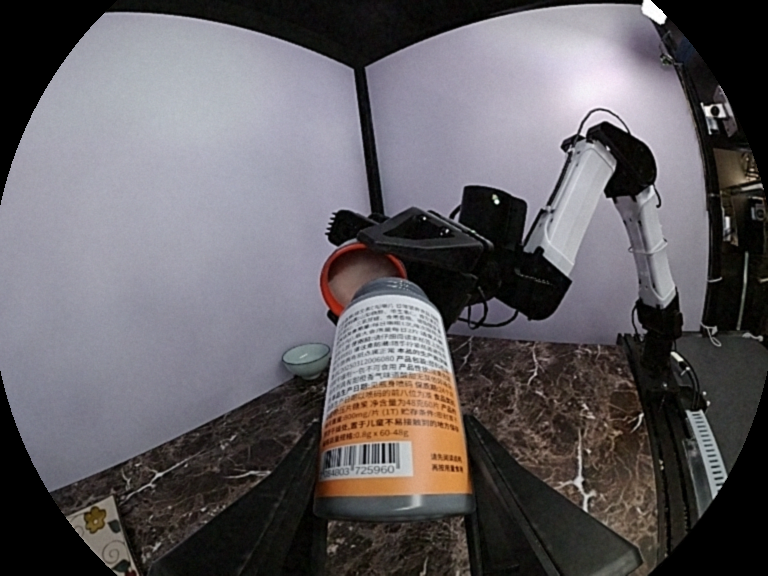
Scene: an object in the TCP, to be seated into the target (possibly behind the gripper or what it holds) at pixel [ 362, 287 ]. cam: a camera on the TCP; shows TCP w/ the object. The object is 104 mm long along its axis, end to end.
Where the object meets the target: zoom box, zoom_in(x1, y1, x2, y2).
zoom_in(200, 180, 570, 550)
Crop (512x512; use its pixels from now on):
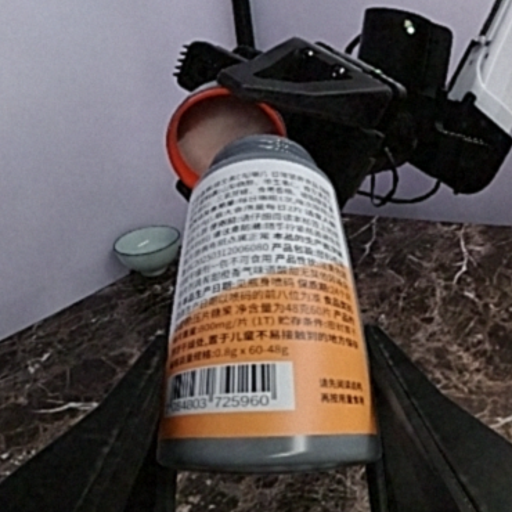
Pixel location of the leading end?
(262, 177)
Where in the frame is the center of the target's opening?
(225, 149)
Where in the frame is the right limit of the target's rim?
(281, 153)
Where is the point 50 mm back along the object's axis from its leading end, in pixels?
(265, 288)
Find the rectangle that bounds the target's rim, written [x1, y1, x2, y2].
[170, 94, 281, 198]
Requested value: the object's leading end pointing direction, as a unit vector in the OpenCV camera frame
[0.00, -0.62, 0.79]
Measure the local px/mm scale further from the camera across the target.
2.2
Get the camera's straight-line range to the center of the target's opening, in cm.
15.5 cm
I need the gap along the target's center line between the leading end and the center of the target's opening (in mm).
11.5 mm
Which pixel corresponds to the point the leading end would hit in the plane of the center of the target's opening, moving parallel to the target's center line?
(262, 164)
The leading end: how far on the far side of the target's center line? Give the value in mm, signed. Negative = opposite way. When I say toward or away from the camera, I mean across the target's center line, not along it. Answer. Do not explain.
5.7
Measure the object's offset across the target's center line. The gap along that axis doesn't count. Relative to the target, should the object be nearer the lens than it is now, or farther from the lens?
Nearer
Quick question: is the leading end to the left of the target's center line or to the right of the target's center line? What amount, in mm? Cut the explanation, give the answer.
Right, 15.7 mm
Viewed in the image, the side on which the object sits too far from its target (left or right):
Right
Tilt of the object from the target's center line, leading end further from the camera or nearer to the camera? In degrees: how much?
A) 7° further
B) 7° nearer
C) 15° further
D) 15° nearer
D
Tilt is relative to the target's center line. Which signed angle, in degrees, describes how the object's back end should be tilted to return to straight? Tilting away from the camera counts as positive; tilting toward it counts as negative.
-15°
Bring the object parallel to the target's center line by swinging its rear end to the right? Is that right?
No
